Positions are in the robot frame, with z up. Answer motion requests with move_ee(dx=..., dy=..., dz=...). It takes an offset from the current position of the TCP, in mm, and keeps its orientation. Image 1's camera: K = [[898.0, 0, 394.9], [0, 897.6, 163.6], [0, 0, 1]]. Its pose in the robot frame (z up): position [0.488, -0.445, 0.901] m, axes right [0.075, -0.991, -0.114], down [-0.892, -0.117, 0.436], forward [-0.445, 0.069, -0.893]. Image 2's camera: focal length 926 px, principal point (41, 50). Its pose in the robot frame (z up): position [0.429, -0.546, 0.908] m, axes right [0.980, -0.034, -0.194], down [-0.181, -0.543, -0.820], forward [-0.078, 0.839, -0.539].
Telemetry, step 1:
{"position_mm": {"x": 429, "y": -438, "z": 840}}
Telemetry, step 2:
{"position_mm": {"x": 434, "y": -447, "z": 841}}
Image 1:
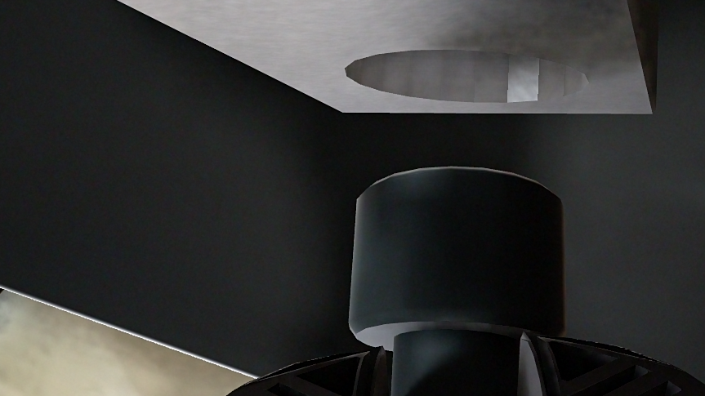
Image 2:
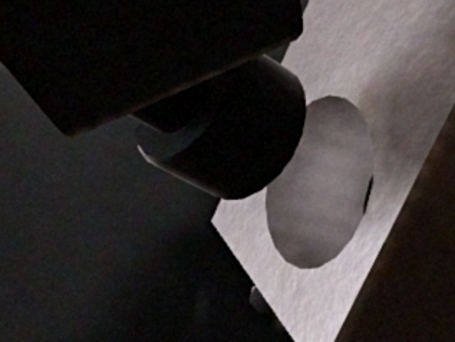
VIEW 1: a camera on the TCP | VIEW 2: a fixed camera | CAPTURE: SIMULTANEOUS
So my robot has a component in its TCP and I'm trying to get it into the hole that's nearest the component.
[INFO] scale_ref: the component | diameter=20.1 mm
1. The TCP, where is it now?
{"x": 434, "y": -447, "z": 841}

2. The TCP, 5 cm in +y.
move_ee(dx=0, dy=50, dz=0)

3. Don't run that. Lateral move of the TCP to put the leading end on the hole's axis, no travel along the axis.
move_ee(dx=-3, dy=0, dz=-4)
